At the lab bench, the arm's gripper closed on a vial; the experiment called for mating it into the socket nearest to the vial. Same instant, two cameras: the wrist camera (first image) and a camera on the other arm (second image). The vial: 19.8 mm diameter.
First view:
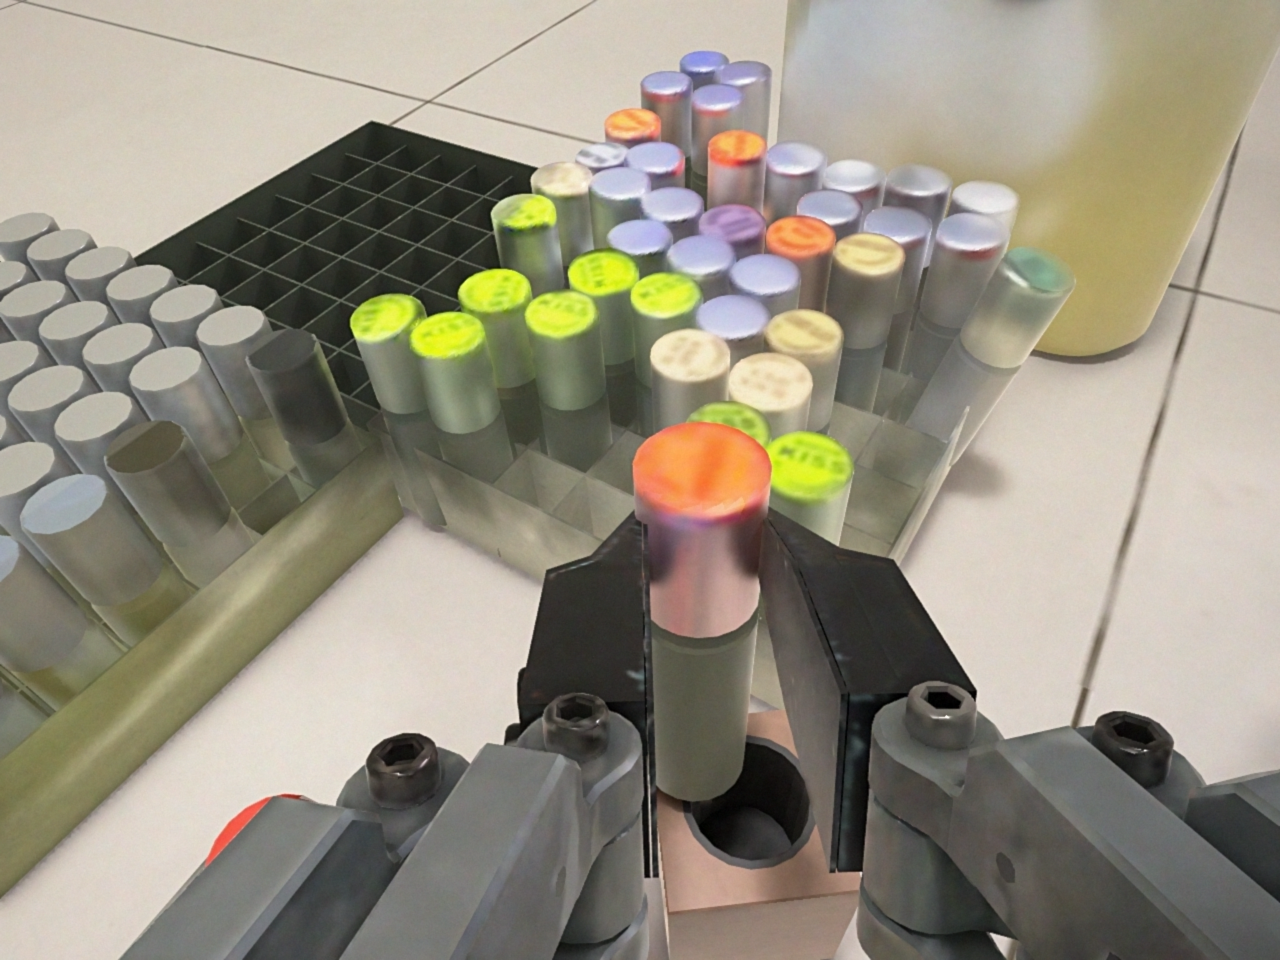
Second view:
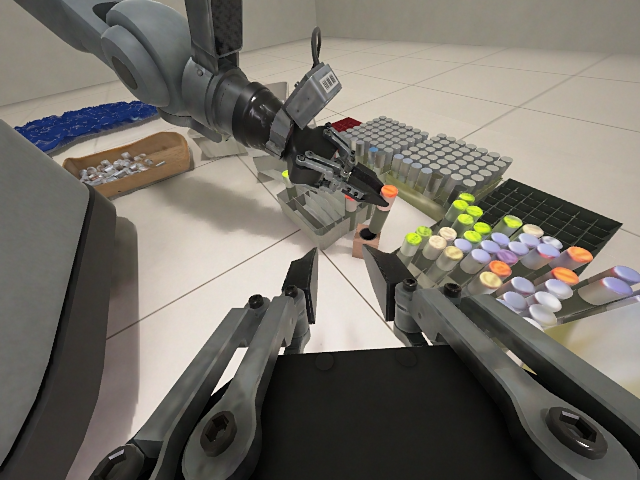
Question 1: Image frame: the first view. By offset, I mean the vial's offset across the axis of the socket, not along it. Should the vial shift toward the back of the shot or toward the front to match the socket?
Toward the front

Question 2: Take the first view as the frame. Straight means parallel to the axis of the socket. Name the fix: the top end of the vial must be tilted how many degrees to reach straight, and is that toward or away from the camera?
6 degrees toward the camera

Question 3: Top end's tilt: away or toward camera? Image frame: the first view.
away

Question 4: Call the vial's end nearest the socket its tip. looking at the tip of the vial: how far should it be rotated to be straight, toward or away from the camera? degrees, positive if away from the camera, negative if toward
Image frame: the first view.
+6°

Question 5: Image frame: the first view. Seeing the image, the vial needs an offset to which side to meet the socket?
The right
